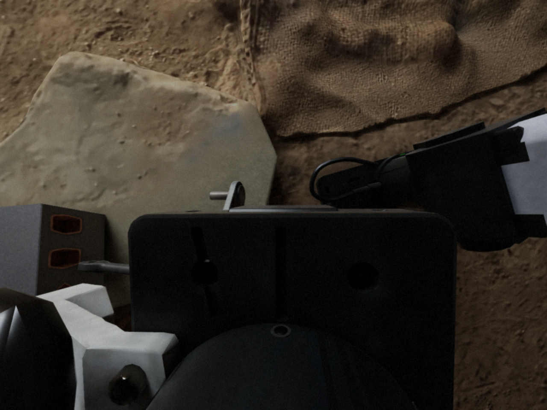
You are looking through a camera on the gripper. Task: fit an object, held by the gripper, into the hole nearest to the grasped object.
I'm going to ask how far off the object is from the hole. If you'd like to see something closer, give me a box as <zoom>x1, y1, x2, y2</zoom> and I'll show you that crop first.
<zoom>30, 210, 150, 330</zoom>
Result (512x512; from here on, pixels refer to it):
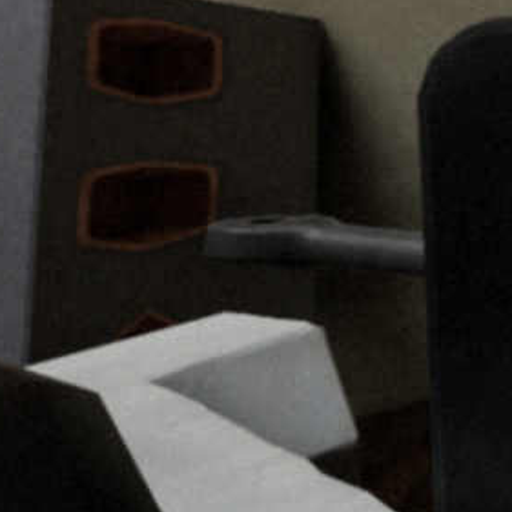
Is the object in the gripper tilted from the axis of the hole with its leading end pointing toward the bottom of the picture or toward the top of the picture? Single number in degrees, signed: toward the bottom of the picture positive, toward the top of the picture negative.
-8
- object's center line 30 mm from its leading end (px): [375, 243]
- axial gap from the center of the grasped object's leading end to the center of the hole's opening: 11 mm
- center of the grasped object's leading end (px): [231, 234]
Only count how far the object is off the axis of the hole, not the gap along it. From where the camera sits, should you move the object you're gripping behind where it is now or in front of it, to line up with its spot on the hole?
In front
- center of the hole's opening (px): [153, 204]
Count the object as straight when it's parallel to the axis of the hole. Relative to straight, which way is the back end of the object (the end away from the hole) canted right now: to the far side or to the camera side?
Camera side
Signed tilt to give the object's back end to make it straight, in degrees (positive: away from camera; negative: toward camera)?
+13°
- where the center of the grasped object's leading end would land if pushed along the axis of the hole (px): [168, 241]
